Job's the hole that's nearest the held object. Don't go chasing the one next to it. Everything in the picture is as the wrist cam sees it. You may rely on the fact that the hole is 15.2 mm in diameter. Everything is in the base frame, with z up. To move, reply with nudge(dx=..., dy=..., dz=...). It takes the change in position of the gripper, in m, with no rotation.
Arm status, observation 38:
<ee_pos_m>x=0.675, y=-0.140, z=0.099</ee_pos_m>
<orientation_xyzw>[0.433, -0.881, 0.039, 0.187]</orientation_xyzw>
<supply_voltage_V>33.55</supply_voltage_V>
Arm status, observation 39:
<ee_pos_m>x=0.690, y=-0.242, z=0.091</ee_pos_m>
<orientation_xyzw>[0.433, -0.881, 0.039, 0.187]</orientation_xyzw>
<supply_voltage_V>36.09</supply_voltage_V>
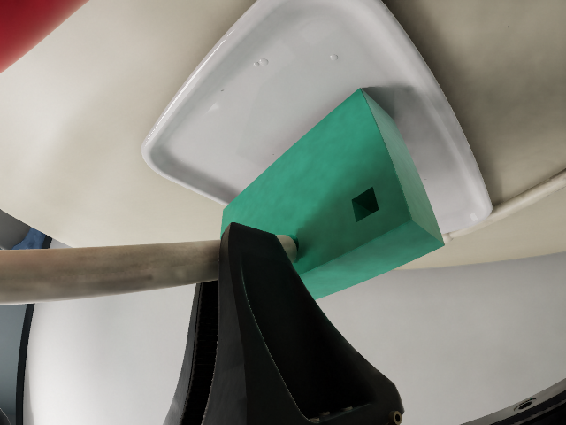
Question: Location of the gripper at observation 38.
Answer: x=0.675, y=-0.140, z=0.099
